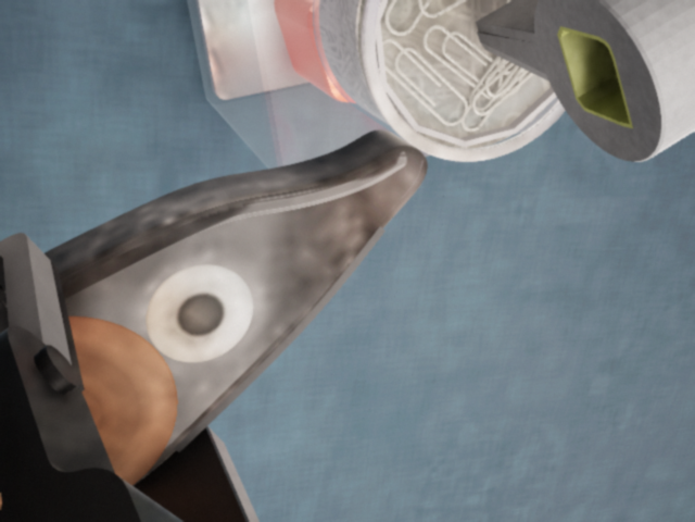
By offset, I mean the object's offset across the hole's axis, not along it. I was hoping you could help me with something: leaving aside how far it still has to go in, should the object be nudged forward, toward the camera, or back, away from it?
back
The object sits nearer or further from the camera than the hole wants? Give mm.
Nearer, 8 mm.
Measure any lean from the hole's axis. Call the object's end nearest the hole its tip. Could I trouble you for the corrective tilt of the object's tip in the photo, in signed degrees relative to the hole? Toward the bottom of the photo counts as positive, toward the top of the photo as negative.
+5°
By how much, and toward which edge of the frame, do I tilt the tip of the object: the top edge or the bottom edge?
5° toward the bottom edge
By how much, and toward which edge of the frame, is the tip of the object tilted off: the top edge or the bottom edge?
5° toward the top edge
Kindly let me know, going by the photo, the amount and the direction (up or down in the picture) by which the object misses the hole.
Up, 6 mm
